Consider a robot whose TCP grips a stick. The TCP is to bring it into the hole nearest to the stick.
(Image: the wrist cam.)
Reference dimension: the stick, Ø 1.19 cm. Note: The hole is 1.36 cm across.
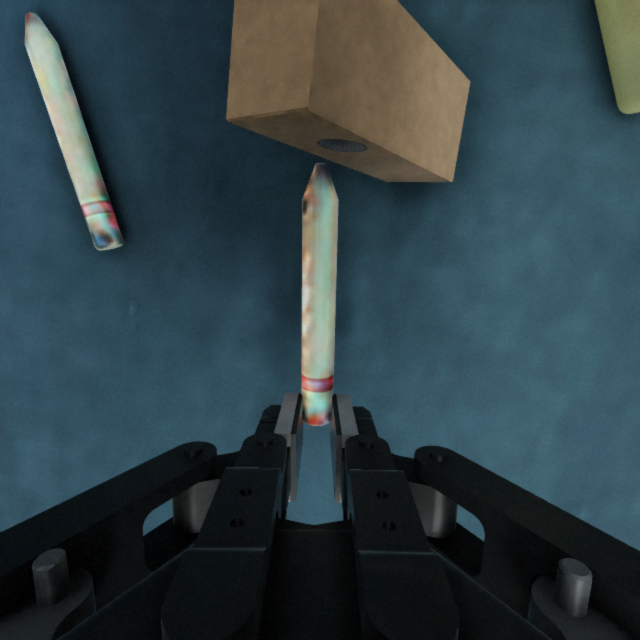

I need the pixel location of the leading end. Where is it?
(321, 163)
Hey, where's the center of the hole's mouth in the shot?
(342, 145)
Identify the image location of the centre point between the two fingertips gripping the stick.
(316, 424)
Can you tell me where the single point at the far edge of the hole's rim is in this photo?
(341, 151)
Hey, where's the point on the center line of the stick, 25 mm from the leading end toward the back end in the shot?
(319, 241)
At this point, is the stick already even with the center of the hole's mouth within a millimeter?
No
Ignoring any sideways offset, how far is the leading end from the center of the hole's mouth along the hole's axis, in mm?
4 mm
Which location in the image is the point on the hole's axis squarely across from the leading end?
(340, 159)
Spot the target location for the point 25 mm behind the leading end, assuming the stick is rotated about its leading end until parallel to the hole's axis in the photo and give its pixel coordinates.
(312, 241)
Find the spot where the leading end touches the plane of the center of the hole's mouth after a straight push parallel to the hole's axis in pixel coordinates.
(322, 150)
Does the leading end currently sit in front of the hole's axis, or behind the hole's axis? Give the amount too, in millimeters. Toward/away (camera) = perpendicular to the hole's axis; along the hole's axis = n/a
10 mm behind
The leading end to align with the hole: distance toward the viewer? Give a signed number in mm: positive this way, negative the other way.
10
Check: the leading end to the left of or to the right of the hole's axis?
Left
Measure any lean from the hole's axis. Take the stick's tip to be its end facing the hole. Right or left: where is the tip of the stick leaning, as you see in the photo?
left
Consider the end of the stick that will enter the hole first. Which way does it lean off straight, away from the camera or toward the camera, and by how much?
Toward the camera, 3°
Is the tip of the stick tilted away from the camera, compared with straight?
No
